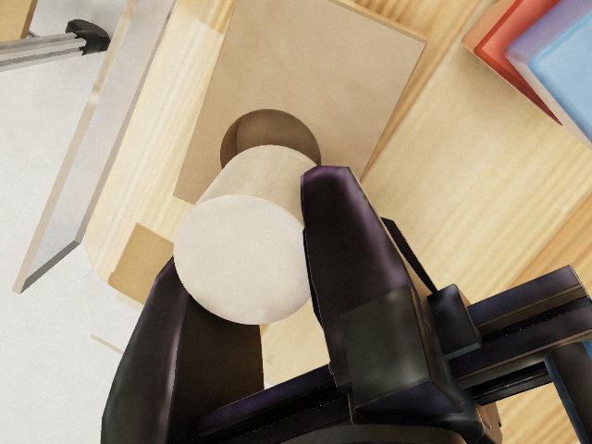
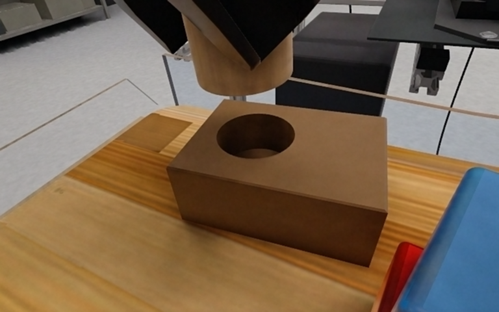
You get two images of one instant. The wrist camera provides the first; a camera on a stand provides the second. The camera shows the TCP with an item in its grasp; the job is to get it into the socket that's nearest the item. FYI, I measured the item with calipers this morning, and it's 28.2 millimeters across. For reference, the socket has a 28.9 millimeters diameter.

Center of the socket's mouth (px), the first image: (269, 160)
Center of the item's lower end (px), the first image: (274, 201)
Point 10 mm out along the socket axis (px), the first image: (262, 171)
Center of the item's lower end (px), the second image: (245, 74)
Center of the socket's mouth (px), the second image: (255, 133)
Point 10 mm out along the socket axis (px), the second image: (254, 110)
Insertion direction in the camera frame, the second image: [0.06, 0.78, 0.62]
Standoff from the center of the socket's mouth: 26.1 mm
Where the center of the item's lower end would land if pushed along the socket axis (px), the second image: (250, 144)
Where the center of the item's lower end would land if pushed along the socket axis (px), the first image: (292, 169)
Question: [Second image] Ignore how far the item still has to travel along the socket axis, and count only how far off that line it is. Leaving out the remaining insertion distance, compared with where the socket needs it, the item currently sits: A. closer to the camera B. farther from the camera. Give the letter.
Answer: A
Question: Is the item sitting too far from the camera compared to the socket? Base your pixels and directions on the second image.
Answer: No
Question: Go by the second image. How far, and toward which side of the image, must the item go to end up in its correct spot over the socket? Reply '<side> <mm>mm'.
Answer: right 2.1mm
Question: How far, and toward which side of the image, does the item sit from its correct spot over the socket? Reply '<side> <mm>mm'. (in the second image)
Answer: left 2.1mm
